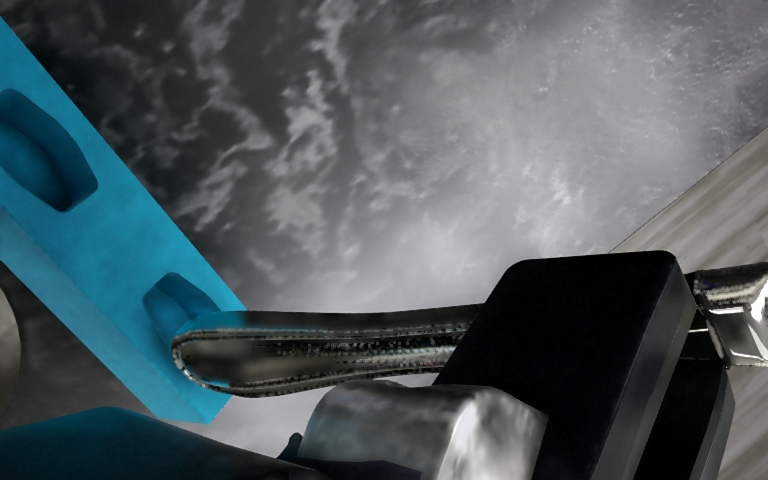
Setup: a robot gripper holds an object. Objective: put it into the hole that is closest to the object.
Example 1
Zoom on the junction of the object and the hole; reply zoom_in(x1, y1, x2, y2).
zoom_in(0, 20, 460, 480)
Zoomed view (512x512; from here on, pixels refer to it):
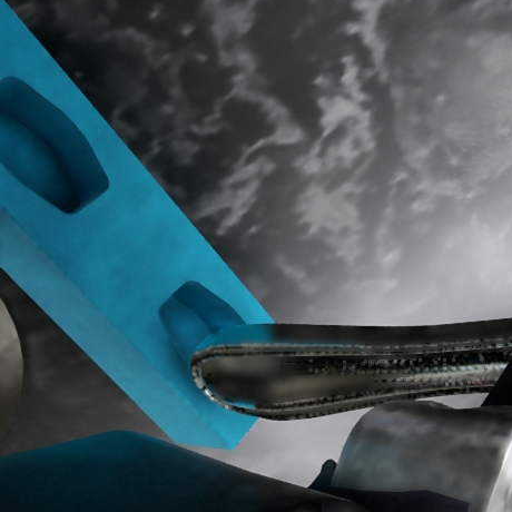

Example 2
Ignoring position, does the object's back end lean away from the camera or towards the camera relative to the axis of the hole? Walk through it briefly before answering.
Leading end at (208, 377)
50 mm back along its center line: (379, 364)
If it were straight, that would be at (358, 372)
The difference has a component of 21.8 px away from the camera
At about 5.06 px/mm, that's 21.8 / 5.06 = 4.3 mm
Its back end leans asin(4.3 / 50) = 5° that way, so its leading end points towards the camera
=> away

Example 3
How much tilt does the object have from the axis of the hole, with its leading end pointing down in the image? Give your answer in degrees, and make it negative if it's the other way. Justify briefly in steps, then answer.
Leading end at (208, 377)
50 mm back along its center line: (379, 364)
If it were straight, that would be at (358, 372)
The difference has a component of 6.0 px up in the image
At about 6.52 px/mm, that's 6.0 / 6.52 = 0.9 mm
Its back end leans asin(0.9 / 50) = 1° that way, so its leading end points down in the image
=> 1

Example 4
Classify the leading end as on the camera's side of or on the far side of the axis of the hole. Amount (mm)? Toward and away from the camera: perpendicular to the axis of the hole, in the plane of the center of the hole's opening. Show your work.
Leading end at (208, 377), hole at (214, 339)
Gap along the axis ≈ 2.7 mm
Pushed straight in, it lands at (202, 377)
Its miss has a component of 13.3 px towards the camera
Scale that way ≈ 4.5 px/mm
Offset = 13.3 / 4.5 = 3.0 mm
=> camera's side, 3.0 mm
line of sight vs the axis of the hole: 27°
